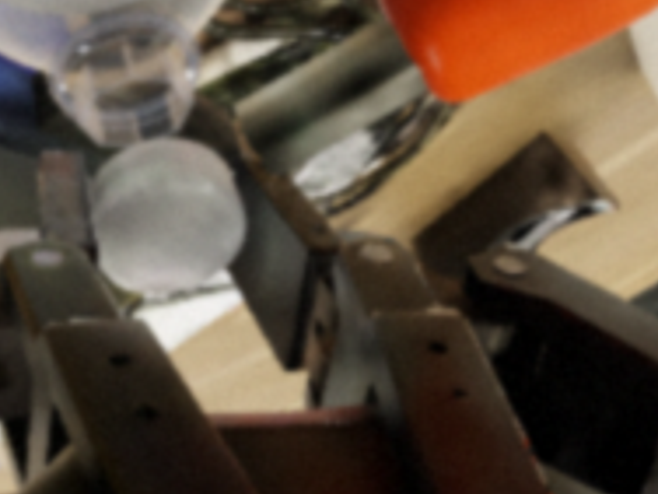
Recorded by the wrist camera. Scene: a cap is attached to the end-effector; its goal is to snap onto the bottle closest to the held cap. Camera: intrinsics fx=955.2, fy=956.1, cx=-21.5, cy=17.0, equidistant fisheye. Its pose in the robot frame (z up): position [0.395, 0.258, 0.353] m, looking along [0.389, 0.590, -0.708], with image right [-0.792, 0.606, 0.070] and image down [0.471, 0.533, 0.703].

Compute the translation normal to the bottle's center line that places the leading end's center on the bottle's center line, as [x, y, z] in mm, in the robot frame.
[-0.5, -2.9, 0.0]
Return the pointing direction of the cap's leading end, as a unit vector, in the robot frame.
[0.10, 0.25, -0.96]
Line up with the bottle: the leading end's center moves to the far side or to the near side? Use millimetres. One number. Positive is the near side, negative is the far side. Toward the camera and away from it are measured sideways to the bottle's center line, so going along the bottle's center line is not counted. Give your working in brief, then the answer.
Leading end at [159, 200], bottle at [136, 113]
Gap along the axis ≈ 17.7 mm
Pushed straight on, it lands at [141, 121]
Its miss has a component of 9.4 px to the far side
Scale that way ≈ 3.32 px/mm
Offset = 9.4 / 3.32 = 2.8 mm
=> 2.8
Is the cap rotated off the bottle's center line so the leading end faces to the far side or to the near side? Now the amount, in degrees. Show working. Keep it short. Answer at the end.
If it were straight, the cap would be seen about 58° from end-on
It's seen about 42° from end-on
Its back end leans 58 - 42 = 16° to the near side, so its leading end points to the far side
=> 16 deg to the far side
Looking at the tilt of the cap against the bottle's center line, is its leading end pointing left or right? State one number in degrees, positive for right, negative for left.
0
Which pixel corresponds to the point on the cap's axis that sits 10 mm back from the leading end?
[168, 239]
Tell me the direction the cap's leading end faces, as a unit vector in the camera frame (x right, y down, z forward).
[0.00, -0.49, 0.87]
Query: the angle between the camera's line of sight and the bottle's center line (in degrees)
52
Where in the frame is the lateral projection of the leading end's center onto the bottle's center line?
[153, 192]
